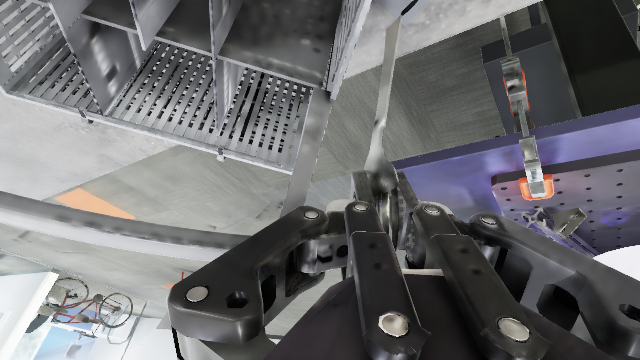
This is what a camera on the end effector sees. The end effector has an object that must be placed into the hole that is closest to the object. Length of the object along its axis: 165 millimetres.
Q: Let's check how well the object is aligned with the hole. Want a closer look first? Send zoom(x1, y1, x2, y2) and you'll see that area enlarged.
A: zoom(340, 0, 440, 100)
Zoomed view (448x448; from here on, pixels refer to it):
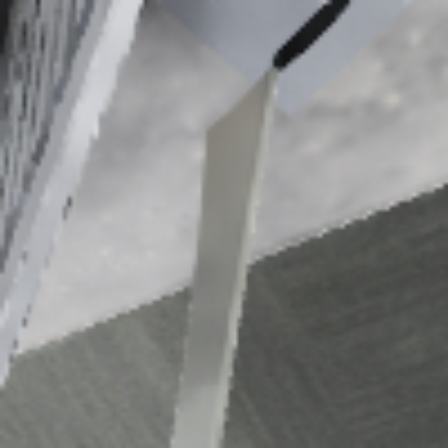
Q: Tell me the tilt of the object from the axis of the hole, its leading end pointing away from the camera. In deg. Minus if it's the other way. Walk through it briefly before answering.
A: If it were straight, the object would be seen about 32° from end-on
It's seen about 33° from end-on
Its back end leans 33 - 32 = 1° away from the camera, so its leading end points towards the camera
So: -1
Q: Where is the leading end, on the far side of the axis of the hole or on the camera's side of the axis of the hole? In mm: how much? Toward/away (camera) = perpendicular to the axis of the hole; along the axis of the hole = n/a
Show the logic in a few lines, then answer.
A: Leading end at x=242, y=101, hole at x=310, y=32
Gap along the axis ≈ 15.9 mm
Pushed straight in, it lands at x=247, y=42
Its miss has a component of 8.5 px away from the camera
Scale that way ≈ 6.31 px/mm
Offset = 8.5 / 6.31 = 1.3 mm
So: far side, 1.3 mm
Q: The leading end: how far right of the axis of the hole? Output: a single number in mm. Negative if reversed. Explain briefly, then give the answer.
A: Leading end at x=242, y=101, hole at x=310, y=32
Gap along the axis ≈ 15.9 mm
Pushed straight in, it lands at x=247, y=42
Its miss has a component of 62.4 px left
Scale that way ≈ 6.65 px/mm
Offset = 62.4 / 6.65 = 9.4 mm
So: -9.4
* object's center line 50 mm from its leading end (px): x=224, y=328
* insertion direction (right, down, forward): [0.17, -0.83, 0.54]
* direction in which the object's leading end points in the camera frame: [0.16, -0.84, 0.52]
